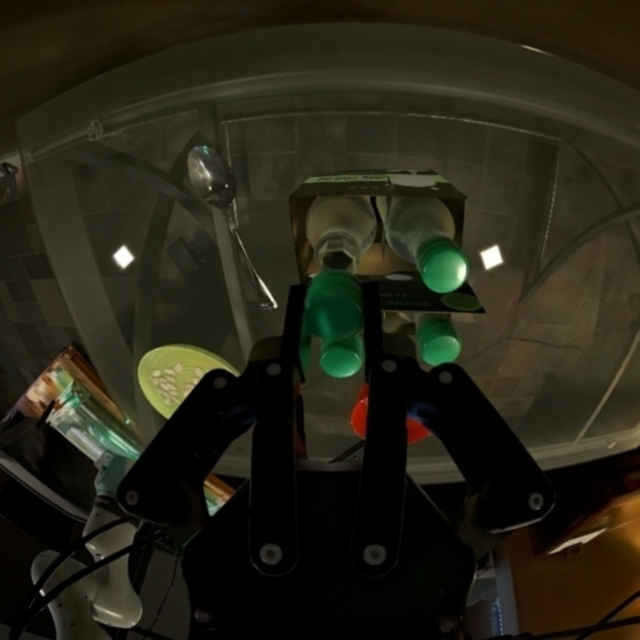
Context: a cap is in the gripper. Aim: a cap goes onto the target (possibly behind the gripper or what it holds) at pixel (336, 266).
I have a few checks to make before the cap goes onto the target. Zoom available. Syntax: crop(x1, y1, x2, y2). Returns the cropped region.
crop(280, 230, 390, 340)
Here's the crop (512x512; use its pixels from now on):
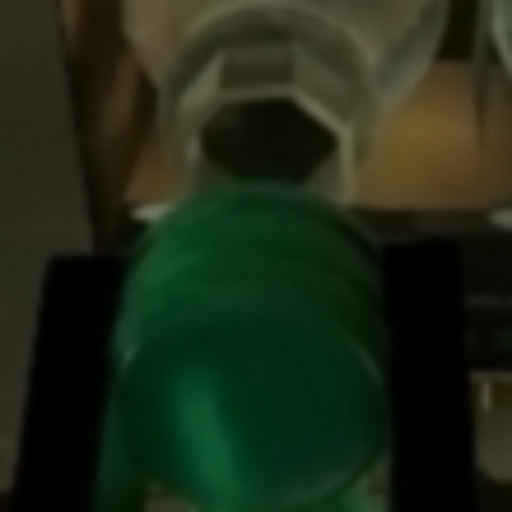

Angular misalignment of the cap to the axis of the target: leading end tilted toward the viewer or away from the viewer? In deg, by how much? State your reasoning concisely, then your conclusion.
Leading end at [260, 298]
10 mm back along its center line: [256, 362]
If it were straight, that would be at [256, 355]
The difference has a component of 6.8 px away from the viewer
At about 9.83 px/mm, that's 6.8 / 9.83 = 0.7 mm
Its back end leans asin(0.7 / 10) = 4° that way, so its leading end points toward the viewer
So: toward, 4°

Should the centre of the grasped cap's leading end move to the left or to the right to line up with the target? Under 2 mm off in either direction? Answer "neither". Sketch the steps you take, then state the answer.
Leading end at [260, 298], target at [265, 169]
Gap along the axis ≈ 25.2 mm
Pushed straight on, it lands at [269, 184]
Its miss has a component of 5.1 px to the right
Scale that way ≈ 9.41 px/mm
Offset = 5.1 / 9.41 = 0.5 mm
So: neither
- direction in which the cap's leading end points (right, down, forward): [0.07, -0.61, 0.79]
